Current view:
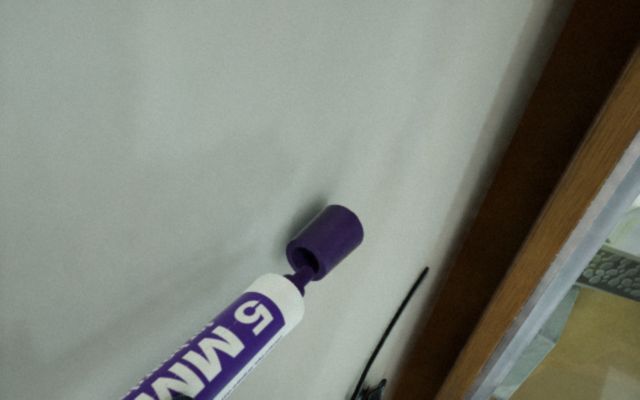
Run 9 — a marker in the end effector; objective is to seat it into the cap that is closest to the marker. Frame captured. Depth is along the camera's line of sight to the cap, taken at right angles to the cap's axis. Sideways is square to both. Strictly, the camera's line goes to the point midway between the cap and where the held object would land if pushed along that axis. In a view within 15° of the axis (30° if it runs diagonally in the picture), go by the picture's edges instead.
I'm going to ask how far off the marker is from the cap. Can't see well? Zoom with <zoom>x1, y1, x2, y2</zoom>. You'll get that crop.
<zoom>260, 240, 410, 390</zoom>
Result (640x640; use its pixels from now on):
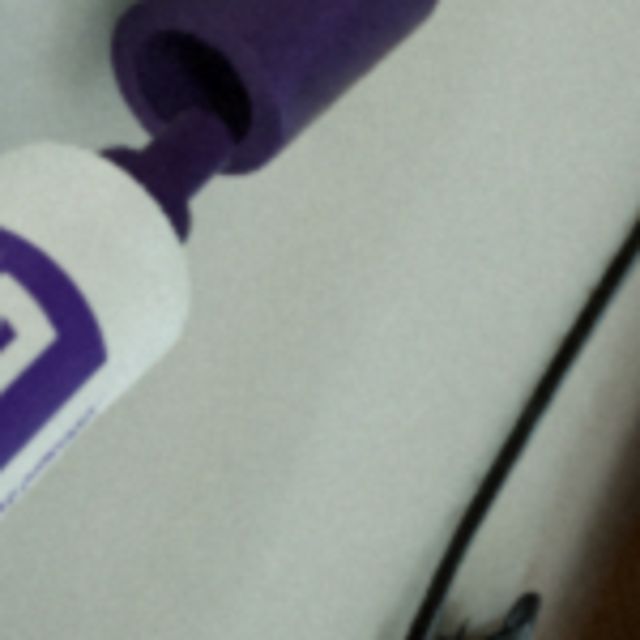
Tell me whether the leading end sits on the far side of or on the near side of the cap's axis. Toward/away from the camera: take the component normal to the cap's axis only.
Near side
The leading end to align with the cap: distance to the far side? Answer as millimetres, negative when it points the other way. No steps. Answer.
9
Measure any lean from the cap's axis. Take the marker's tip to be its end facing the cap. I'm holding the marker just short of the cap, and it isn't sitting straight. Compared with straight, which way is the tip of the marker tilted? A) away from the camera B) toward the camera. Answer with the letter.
A
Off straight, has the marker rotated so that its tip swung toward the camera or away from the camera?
Away from the camera
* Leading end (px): (216, 126)
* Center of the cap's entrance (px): (192, 90)
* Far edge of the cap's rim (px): (160, 121)
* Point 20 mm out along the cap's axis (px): (36, 235)
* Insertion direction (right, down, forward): [0.55, -0.45, 0.70]
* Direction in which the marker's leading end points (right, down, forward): [0.46, -0.35, 0.82]
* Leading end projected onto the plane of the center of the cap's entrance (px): (275, 69)
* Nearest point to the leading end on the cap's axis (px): (133, 145)
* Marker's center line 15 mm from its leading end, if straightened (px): (95, 243)
